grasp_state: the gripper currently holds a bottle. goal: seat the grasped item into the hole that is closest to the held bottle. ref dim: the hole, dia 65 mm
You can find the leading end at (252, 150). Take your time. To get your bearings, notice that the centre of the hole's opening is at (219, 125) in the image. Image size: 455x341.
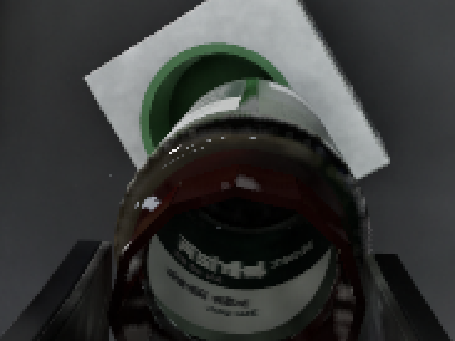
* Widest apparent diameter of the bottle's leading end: 140 px
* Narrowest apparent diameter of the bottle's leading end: 136 px
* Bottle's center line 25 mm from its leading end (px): (251, 168)
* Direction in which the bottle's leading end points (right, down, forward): [-0.05, -0.12, 0.99]

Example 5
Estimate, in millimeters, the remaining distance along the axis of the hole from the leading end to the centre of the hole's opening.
Unclear at this size: about 1 to 23 mm. A closer look would settle it.
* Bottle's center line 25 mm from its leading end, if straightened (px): (240, 166)
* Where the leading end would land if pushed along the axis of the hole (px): (255, 147)

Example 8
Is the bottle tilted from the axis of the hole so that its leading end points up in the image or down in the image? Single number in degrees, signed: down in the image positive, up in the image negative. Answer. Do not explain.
-1.3

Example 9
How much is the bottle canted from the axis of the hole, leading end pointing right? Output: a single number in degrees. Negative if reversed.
-9.8

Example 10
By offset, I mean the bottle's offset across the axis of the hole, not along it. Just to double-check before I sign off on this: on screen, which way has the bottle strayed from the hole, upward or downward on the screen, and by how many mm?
Downward, 9 mm

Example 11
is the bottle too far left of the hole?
no

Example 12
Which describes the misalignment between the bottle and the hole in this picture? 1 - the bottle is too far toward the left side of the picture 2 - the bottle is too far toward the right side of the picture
2
